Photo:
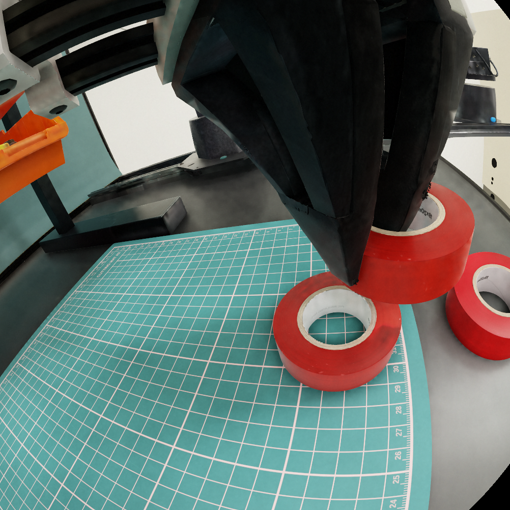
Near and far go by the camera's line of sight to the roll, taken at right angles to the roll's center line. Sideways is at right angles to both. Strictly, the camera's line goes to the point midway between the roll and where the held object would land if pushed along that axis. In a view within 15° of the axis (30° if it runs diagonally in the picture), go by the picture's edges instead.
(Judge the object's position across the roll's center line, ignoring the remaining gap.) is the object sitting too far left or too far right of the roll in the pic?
too far right
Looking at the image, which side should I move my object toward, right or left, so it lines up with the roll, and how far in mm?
Left, 24 mm
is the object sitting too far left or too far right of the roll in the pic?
too far right
